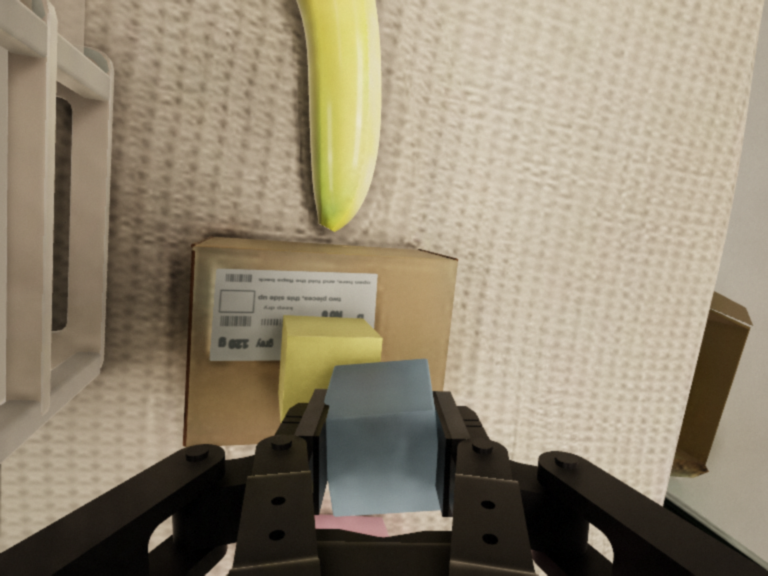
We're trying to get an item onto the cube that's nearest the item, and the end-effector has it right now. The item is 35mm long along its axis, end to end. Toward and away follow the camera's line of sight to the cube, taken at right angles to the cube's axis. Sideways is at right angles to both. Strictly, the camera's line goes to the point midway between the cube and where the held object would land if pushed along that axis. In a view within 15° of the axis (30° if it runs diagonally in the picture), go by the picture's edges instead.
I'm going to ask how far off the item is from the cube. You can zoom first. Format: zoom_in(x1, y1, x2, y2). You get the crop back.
zoom_in(310, 230, 630, 550)
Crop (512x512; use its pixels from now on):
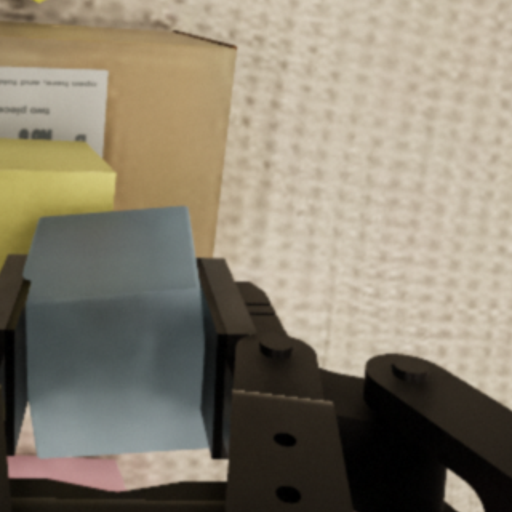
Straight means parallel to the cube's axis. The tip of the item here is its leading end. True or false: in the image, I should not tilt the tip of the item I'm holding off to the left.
False
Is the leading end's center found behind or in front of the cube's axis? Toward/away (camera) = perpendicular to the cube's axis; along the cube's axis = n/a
Behind
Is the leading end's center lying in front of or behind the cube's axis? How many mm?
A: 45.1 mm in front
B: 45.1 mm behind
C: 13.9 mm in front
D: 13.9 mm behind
D
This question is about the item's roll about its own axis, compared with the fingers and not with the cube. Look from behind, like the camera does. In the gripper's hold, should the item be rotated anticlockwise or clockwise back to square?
It should be rotated clockwise by 7 degrees.
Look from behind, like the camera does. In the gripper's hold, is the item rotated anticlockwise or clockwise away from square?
It's rotated anticlockwise by 7 degrees.
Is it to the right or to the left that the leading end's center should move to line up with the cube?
Left
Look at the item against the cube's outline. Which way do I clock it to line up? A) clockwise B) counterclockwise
A
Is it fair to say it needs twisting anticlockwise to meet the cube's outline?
No
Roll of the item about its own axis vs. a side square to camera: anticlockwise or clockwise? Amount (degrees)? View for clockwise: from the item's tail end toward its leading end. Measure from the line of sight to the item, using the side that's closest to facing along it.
Anticlockwise, 8 degrees
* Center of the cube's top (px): (36, 244)
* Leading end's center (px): (120, 277)
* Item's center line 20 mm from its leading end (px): (117, 329)
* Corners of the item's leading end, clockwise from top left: (38, 215), (188, 204), (198, 337), (57, 346)
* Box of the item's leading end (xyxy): [38, 204, 198, 346]
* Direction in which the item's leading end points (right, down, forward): [0.03, -0.28, 0.96]
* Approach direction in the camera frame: [-0.23, -0.15, 0.96]
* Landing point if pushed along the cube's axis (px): (113, 267)
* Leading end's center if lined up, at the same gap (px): (39, 254)
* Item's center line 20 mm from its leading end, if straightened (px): (143, 317)
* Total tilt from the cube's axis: 17 degrees
